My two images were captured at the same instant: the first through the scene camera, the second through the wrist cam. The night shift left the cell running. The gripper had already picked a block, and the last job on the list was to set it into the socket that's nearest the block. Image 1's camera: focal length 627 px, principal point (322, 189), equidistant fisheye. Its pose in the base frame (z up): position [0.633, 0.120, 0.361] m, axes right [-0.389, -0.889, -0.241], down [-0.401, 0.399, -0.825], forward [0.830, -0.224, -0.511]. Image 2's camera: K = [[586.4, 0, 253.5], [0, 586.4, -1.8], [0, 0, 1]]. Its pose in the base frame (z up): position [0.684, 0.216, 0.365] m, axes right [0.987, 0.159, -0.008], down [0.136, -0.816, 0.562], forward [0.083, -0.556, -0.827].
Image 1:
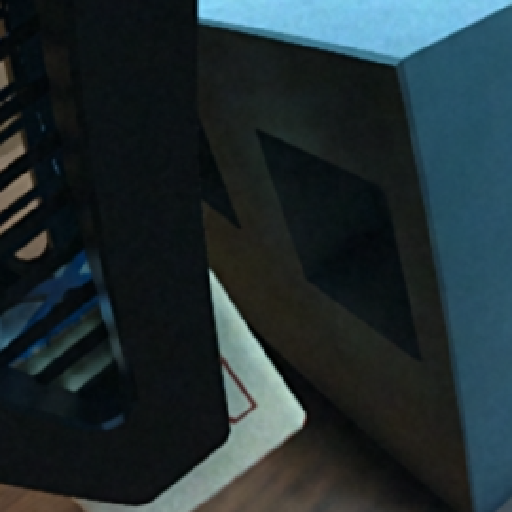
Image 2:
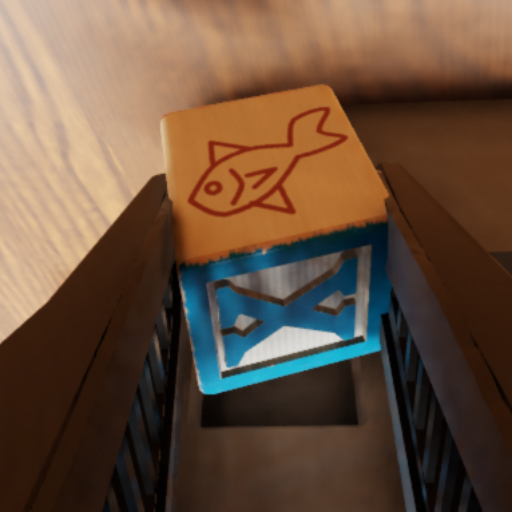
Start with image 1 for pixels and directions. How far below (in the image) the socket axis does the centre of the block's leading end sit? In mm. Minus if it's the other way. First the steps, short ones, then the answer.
Leading end at (214, 303), socket at (336, 243)
Gap along the axis ≈ 20.3 mm
Pushed straight in, it lands at (330, 230)
Its miss has a component of 14.9 px toward the top of the picture
Scale that way ≈ 6.75 px/mm
Offset = 14.9 / 6.75 = 2.2 mm
=> -2.2
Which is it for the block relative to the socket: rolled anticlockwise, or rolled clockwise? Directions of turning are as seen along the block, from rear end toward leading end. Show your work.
Across its leading end, its midline runs from (158, 214) to (265, 379)
Matched to the socket, that would run from (166, 220) to (255, 369)
So it's rolled about 13° anticlockwise
=> Anticlockwise
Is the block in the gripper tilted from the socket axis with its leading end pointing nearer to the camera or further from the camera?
Nearer
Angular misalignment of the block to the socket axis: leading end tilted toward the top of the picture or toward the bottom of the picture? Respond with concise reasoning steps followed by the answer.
Leading end at (214, 303)
10 mm back along its center line: (156, 345)
If it were straight, that would be at (153, 341)
The difference has a component of 5.1 px toward the bottom of the picture
At about 7.43 px/mm, that's 5.1 / 7.43 = 0.7 mm
Its rear end leans asin(0.7 / 10) = 4° that way, so its leading end points toward the top of the picture
=> Up
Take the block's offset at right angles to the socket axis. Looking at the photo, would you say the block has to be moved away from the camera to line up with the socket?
Yes
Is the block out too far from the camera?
No
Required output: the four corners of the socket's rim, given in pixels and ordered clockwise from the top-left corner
(254, 127), (384, 188), (423, 364), (305, 278)
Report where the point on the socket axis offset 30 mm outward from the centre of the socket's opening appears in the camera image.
(163, 354)
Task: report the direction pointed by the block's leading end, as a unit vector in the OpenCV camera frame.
[0.76, -0.54, 0.35]
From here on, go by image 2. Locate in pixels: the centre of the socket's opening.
(275, 332)
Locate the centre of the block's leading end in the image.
(275, 285)
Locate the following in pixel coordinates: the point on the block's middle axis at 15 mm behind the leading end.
(271, 226)
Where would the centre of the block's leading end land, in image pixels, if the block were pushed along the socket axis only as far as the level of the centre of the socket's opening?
(279, 344)
